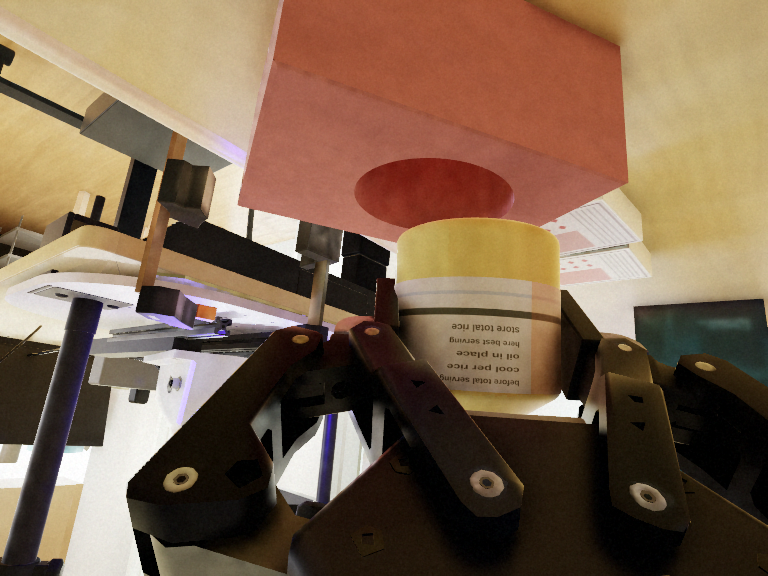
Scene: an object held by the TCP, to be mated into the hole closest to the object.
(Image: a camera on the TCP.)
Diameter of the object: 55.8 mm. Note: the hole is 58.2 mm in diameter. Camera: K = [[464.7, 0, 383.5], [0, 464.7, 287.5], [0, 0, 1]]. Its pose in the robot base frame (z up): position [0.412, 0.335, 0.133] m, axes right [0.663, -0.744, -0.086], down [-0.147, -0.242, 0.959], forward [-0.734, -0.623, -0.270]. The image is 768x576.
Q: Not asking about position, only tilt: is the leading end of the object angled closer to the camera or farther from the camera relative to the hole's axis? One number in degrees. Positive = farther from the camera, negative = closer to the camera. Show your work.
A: If it were straight, the object would be seen about 68° from end-on
It's seen about 75° from end-on
Its tail end leans 75 - 68 = 7° farther from the camera, so its leading end points closer to the camera
Answer: -7
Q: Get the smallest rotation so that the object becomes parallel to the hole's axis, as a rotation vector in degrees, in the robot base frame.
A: [-6, 4, 0]
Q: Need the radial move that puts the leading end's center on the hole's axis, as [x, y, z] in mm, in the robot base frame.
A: [-13.8, 8.5, 0.0]
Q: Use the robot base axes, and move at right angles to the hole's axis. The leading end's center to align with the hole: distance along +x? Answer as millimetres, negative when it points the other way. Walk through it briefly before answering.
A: Move right ≈ -15.9 mm, along [0.75, -0.66, 0.00]
Move farther from the camera ≈ 2.7 mm, along [-0.66, -0.75, 0.00]
x: -15.9 × 0.75 + 2.7 × -0.66 = -13.7 mm
Answer: -13.7
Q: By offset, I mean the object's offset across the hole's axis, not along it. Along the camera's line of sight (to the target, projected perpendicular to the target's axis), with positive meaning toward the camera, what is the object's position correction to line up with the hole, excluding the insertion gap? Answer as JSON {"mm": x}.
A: {"mm": -2.7}
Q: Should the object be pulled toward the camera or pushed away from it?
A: pushed
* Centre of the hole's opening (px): (432, 200)
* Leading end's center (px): (476, 238)
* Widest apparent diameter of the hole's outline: 160 px
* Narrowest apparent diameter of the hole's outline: 73 px
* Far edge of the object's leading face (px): (471, 255)
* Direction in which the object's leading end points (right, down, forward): [0.06, -0.99, 0.15]
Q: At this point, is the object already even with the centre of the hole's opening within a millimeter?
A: No
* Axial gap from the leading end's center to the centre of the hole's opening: 15.3 mm
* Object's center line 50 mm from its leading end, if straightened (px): (470, 383)
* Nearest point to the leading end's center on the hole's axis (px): (430, 239)
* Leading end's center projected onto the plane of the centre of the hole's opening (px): (477, 198)
